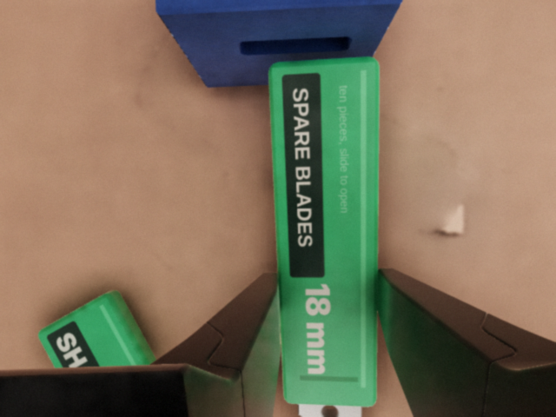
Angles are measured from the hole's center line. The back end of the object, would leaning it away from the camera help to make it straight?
No

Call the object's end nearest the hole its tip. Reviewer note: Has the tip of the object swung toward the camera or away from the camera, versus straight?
The tip has swung 13° toward the camera.

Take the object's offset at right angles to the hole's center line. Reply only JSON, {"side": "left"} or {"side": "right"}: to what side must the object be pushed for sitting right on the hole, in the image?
{"side": "left"}
